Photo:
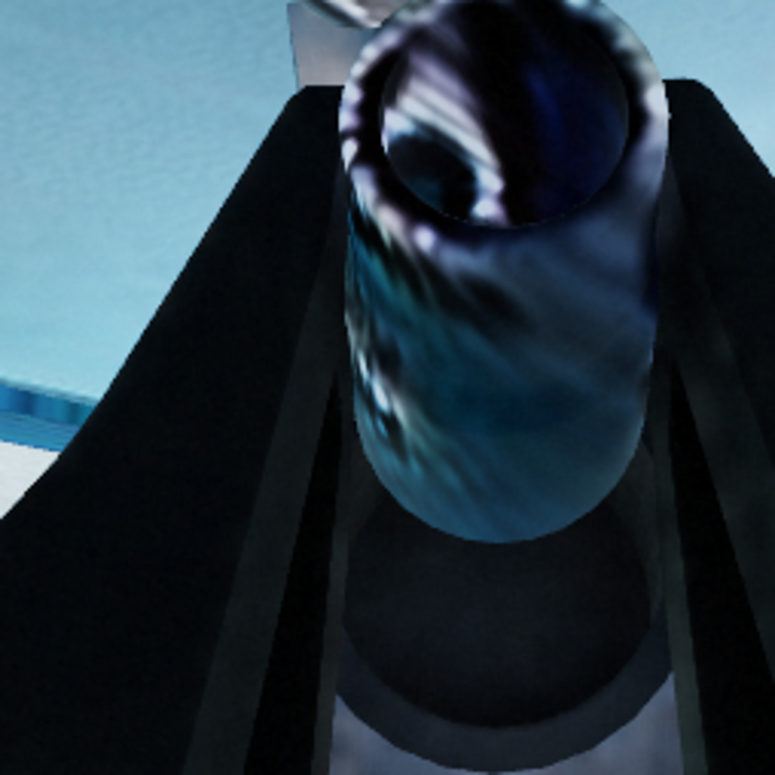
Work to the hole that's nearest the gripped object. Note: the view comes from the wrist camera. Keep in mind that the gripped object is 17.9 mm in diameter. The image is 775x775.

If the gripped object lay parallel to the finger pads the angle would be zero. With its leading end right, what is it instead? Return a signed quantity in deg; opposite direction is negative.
0
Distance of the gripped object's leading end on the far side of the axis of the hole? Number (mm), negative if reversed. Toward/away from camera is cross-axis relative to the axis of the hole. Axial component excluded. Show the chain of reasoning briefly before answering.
Leading end at [500, 390], hole at [497, 530]
Gap along the axis ≈ 17.7 mm
Pushed straight in, it lands at [495, 495]
Its miss has a component of 35.1 px away from the camera
Scale that way ≈ 15.53 px/mm
Offset = 35.1 / 15.53 = 2.3 mm
=> 2.3
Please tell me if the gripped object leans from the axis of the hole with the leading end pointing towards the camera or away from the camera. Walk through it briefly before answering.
Leading end at [500, 390]
30 mm back along its center line: [504, 133]
If it were straight, that would be at [511, 148]
The difference has a component of 14.6 px away from the camera
At about 18.14 px/mm, that's 14.6 / 18.14 = 0.8 mm
Its rear end leans asin(0.8 / 30) = 2° that way, so its leading end points towards the camera
=> towards
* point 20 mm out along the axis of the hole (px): [503, 413]
